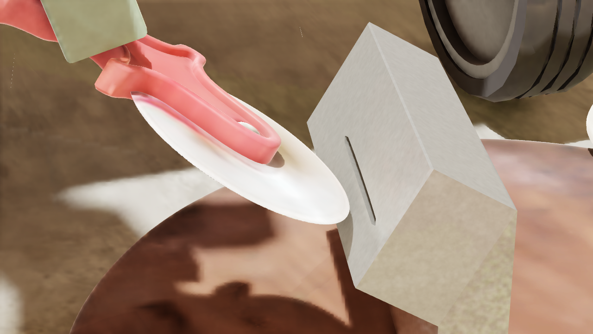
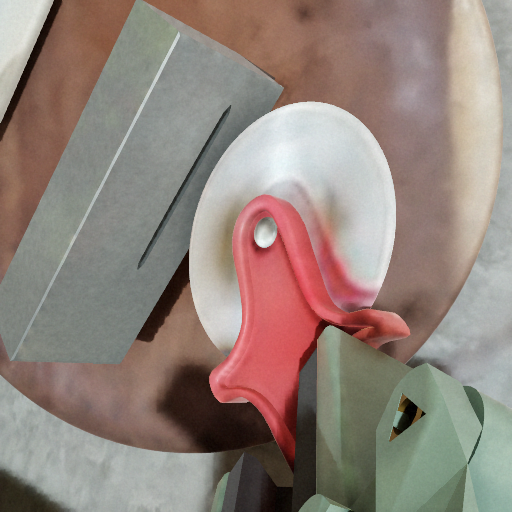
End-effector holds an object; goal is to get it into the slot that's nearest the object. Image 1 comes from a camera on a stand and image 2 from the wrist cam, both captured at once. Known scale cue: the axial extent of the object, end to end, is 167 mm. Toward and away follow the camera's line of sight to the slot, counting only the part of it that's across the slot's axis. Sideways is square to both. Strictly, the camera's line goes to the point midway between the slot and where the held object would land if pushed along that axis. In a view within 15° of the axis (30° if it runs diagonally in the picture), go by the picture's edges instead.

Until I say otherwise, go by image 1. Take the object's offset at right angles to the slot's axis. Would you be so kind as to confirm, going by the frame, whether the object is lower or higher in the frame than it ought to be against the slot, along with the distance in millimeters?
Lower, 7.5 mm

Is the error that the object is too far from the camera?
No

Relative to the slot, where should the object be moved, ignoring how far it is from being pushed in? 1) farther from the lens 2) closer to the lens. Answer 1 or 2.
1

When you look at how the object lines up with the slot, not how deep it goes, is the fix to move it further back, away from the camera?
Yes

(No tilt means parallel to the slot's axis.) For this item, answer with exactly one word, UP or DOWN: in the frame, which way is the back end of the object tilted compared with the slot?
UP
